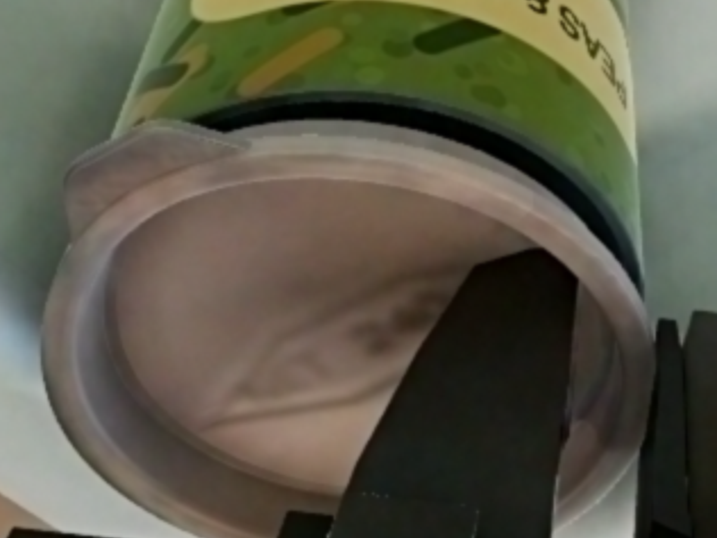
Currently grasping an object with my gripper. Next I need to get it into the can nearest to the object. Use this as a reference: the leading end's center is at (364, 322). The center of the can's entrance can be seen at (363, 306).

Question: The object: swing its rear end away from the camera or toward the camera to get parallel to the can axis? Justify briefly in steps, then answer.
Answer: If it were straight, the object would be seen about 49° from end-on
It's seen about 47° from end-on
Its rear end leans 49 - 47 = 2° toward the camera, so its leading end points away from the camera
=> away
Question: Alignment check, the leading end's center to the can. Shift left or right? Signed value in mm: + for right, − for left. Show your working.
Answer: Leading end at (364, 322), can at (363, 306)
Gap along the axis ≈ 2.5 mm
Pushed straight in, it lands at (367, 305)
Its miss has a component of 3.4 px right
Scale that way ≈ 9.04 px/mm
Offset = 3.4 / 9.04 = 0.4 mm
=> -0.4
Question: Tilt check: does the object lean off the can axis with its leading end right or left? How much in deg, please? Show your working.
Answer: Leading end at (364, 322)
10 mm back along its center line: (352, 393)
If it were straight, that would be at (354, 395)
The difference has a component of 2.1 px left
At about 9.65 px/mm, that's 2.1 / 9.65 = 0.2 mm
Its rear end leans asin(0.2 / 10) = 1° that way, so its leading end points right
=> 1° right
